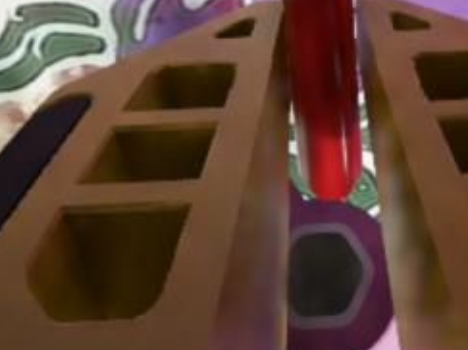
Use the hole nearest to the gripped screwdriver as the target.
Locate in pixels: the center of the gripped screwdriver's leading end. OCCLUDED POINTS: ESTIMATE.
(332, 183)
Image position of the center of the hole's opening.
(320, 271)
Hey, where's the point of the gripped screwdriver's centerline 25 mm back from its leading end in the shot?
(321, 52)
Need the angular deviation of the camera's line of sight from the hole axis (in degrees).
33 deg
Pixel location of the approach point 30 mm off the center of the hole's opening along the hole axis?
(305, 139)
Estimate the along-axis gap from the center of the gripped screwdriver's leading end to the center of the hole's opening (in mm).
18.3 mm
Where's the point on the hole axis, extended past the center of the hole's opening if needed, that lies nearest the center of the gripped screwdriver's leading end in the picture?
(311, 194)
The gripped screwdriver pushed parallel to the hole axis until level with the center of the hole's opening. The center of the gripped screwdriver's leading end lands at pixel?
(340, 260)
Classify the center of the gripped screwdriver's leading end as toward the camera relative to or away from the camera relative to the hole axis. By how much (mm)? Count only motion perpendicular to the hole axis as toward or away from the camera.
Away, 1.4 mm
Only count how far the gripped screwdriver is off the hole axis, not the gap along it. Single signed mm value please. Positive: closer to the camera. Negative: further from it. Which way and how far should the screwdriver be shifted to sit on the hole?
1.4
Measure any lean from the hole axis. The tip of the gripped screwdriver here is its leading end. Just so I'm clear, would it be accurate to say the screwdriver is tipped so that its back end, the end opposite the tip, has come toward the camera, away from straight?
No
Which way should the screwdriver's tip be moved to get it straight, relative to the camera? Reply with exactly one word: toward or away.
away
